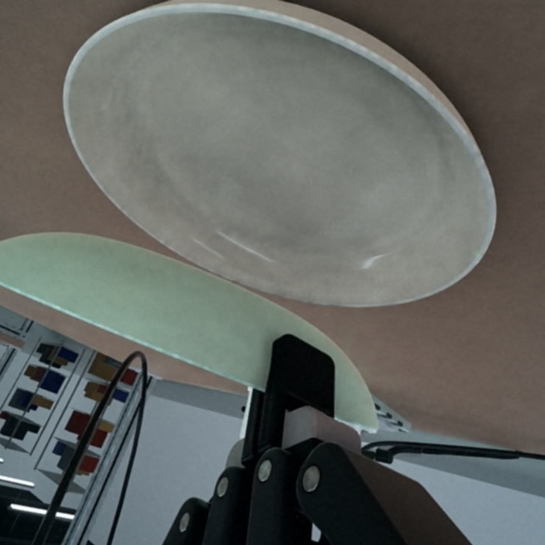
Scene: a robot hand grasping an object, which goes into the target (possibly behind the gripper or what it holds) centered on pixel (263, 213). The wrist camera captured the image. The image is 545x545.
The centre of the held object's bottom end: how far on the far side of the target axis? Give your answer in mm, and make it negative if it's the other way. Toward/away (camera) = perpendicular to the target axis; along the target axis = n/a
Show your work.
Leading end at x=206, y=291, target at x=263, y=213
Gap along the axis ≈ 38.4 mm
Pushed straight in, it lands at x=231, y=230
Its miss has a component of 27.6 px further from the camera
Scale that way ≈ 0.96 px/mm
Offset = 27.6 / 0.96 = 28.8 mm
So: 28.8

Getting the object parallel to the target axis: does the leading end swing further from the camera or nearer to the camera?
Further

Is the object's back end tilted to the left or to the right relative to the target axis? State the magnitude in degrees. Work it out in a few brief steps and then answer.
Leading end at x=206, y=291
30 mm back along its center line: x=182, y=346
If it were straight, that would be at x=183, y=345
The difference has a component of 0.7 px to the left
At about 2.05 px/mm, that's 0.7 / 2.05 = 0.3 mm
Its back end leans asin(0.3 / 30) = 1° that way, so its leading end points to the right
So: 1° left

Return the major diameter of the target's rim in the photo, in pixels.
442

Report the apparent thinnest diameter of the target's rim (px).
256

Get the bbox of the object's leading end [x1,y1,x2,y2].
[77, 231, 330, 340]

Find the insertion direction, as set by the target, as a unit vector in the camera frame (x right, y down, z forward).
[0.32, -0.87, 0.38]

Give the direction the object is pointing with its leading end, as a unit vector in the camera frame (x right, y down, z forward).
[0.37, -0.91, 0.17]

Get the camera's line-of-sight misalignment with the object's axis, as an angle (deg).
84

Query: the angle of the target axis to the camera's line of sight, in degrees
59

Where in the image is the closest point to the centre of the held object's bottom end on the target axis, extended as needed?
x=236, y=281
